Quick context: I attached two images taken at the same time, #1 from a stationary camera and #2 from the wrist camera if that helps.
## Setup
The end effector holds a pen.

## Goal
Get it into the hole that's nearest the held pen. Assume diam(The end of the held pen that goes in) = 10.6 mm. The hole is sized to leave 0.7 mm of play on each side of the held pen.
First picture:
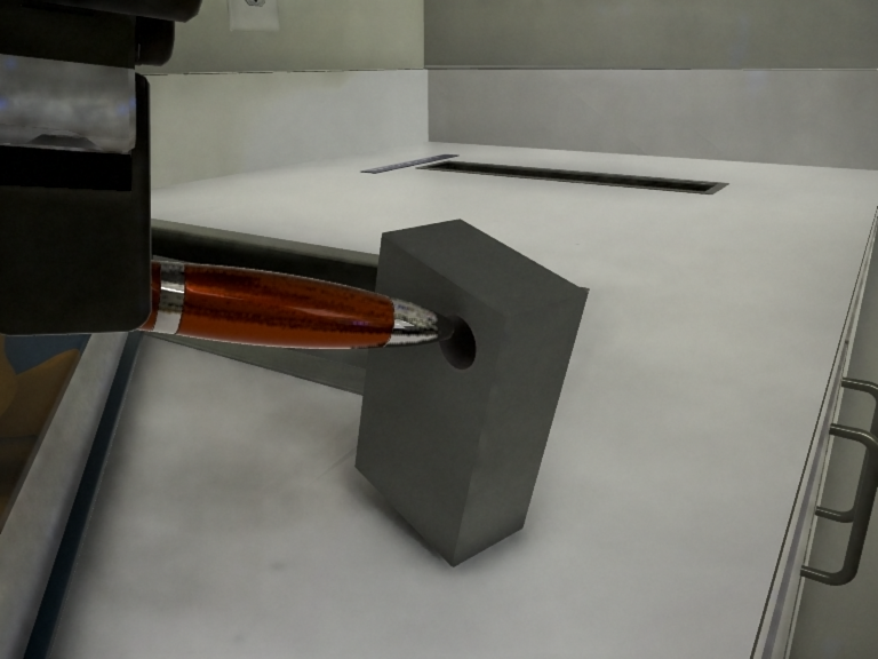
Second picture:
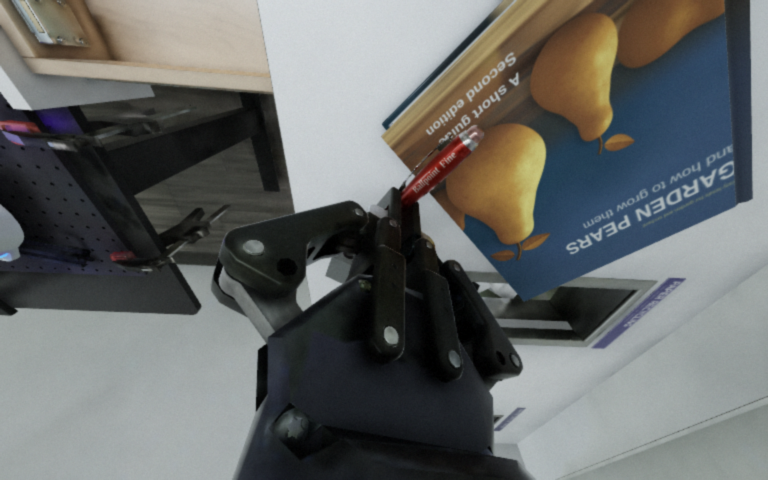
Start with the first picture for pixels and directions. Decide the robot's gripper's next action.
Swing the pen's rear end 20° toward the bottom of the picture and 6° to the near side, pivoting on its leading end. Shift the pen 3 mm toward the bottom of the picture and 3 mm to the far side. Then push it straight in.
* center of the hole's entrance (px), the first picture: (456,342)
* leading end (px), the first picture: (450,329)
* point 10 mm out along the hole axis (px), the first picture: (419,354)
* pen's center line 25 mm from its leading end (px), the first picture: (335,316)
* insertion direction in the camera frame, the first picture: [0.76, -0.23, 0.61]
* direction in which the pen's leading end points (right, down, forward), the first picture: [0.87, 0.09, 0.49]
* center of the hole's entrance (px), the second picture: (349,254)
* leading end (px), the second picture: (348,254)
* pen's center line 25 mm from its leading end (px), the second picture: (363,240)
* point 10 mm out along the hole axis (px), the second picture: (352,246)
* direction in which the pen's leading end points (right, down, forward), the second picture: [-0.57, 0.48, 0.67]
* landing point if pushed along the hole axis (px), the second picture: (347,256)
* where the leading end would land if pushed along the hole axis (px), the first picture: (462,325)
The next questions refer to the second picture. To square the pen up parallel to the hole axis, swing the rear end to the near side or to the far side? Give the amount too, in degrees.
14° to the far side
